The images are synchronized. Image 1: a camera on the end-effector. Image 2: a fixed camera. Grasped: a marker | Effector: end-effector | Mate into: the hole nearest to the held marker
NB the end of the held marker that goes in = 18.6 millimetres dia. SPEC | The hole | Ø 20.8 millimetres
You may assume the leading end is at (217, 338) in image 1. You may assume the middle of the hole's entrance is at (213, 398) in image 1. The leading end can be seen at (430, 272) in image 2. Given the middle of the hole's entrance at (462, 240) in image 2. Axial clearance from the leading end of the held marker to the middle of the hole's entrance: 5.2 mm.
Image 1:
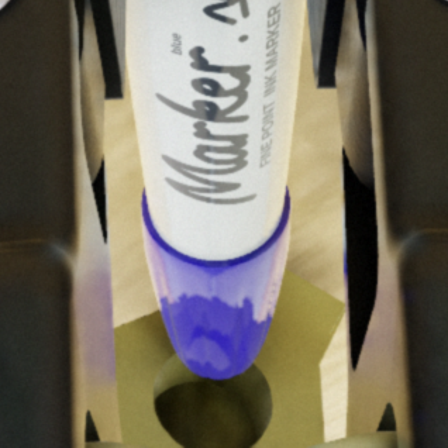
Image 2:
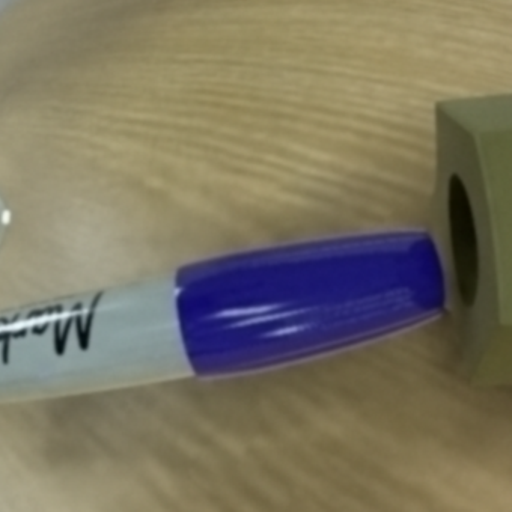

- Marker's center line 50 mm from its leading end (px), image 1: (215, 178)
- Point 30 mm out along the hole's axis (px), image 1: (247, 306)
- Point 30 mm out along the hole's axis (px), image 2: (289, 258)
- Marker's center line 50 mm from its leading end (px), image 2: (164, 328)
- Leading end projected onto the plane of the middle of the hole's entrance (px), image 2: (457, 270)
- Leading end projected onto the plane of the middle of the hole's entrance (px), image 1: (212, 353)
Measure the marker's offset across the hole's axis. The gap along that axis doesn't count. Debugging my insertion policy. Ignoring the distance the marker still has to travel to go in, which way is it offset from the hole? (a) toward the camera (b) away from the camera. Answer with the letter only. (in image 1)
b
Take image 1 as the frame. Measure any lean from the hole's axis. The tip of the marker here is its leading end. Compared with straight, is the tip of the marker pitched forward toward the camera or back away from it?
The tip is pitched back away from the camera.
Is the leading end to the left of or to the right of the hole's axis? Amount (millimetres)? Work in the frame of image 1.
Left, 2.7 mm
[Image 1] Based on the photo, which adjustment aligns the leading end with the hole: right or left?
Right
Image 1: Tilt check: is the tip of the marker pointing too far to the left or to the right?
right
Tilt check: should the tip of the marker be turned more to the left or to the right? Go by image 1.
left
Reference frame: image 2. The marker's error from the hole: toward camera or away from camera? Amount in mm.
Away from camera, 7.2 mm.
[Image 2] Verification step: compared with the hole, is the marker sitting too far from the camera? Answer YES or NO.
YES
